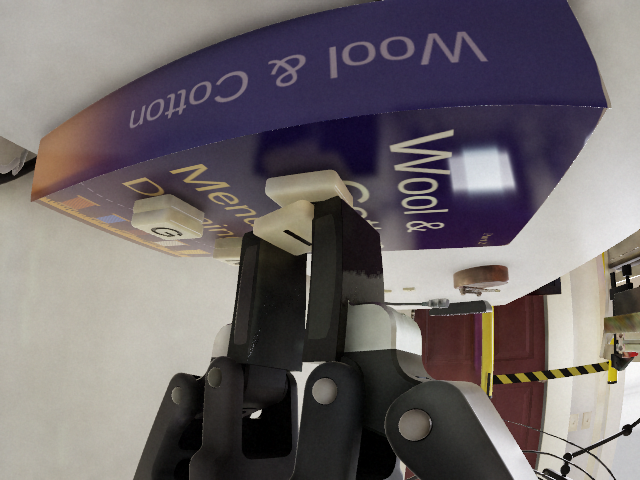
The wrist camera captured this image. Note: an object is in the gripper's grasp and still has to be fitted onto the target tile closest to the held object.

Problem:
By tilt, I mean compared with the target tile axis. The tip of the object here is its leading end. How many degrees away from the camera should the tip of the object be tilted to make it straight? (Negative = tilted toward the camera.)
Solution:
-11°
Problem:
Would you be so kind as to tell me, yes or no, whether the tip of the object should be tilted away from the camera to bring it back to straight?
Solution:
No
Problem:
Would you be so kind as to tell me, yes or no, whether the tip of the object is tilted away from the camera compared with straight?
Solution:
Yes
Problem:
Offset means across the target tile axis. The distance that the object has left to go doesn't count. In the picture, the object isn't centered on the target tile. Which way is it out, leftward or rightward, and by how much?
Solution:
Leftward, 2.7 mm
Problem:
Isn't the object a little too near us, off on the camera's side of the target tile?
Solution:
No
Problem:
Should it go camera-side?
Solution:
Yes.
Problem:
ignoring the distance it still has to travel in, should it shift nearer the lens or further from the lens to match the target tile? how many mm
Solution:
nearer the lens, 6.0 mm
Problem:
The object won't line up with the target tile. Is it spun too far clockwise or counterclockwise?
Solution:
It's spun 18° too far counterclockwise.
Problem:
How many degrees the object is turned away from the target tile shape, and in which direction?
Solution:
18° counterclockwise
